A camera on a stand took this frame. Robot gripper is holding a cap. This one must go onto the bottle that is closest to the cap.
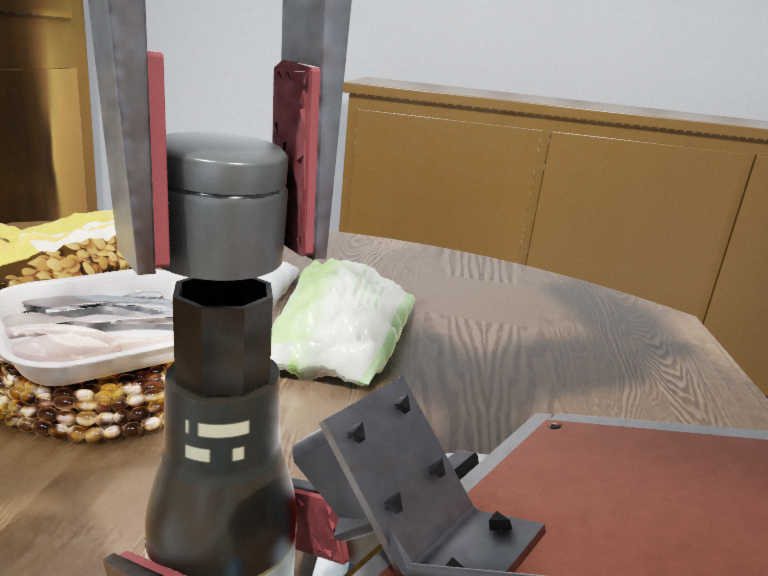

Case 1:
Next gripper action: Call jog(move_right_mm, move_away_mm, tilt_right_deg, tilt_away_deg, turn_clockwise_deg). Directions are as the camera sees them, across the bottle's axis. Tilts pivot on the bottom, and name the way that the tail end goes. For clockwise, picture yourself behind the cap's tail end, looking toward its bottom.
jog(1.4, 2.6, -2, 2, 0)
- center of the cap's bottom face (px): (218, 255)
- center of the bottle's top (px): (223, 289)
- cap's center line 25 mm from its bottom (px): (221, 152)
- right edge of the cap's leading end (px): (282, 257)
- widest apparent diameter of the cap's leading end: 133 px
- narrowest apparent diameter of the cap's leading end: 47 px
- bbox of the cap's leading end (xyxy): [149, 233, 282, 280]
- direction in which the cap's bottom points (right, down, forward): [-0.14, 0.91, 0.39]
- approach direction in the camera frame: [-0.10, 0.93, 0.36]
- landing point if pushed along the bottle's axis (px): (218, 292)
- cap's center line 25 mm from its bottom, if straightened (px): (218, 151)
